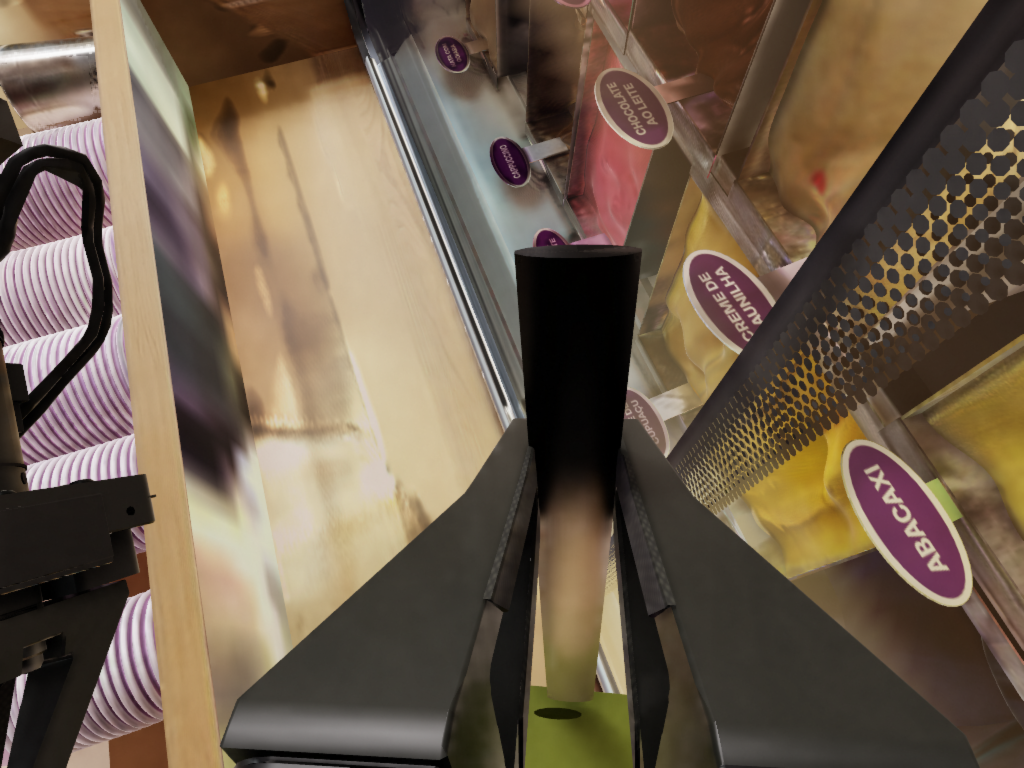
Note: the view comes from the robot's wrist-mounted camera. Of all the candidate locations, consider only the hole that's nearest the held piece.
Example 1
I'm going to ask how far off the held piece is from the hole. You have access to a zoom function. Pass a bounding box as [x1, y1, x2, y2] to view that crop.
[510, 620, 640, 750]
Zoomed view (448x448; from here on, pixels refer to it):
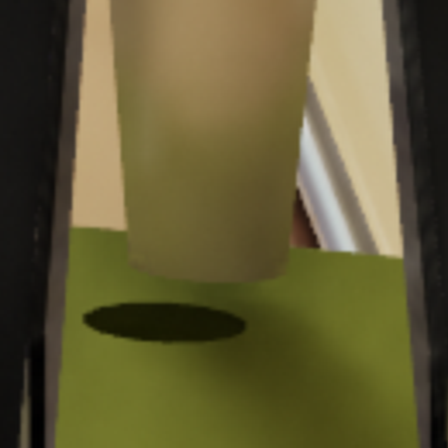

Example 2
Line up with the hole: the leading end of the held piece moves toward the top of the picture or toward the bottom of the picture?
down

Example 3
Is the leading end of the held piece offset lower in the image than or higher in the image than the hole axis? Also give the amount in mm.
higher, 4 mm

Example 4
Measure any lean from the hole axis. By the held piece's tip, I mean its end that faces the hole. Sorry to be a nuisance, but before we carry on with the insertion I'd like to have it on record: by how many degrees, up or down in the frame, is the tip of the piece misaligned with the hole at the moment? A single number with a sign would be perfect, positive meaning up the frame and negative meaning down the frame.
-6°

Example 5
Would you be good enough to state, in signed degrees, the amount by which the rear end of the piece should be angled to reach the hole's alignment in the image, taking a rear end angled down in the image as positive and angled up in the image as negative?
+6°

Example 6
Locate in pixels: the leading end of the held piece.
[207, 266]

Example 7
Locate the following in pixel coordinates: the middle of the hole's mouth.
[164, 322]

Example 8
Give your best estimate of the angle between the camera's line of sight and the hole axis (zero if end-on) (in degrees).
8 degrees

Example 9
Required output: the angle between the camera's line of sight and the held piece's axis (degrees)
16 degrees

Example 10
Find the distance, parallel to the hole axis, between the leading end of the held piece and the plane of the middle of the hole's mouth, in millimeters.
Can't tell exactly when looking along the axis: about 0 to 21 mm. A look from the side would help.

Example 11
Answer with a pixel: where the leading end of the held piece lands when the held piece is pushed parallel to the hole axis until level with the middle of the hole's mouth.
[207, 278]

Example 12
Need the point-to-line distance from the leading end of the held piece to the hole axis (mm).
6 mm

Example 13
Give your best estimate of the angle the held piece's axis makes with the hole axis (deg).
6 degrees
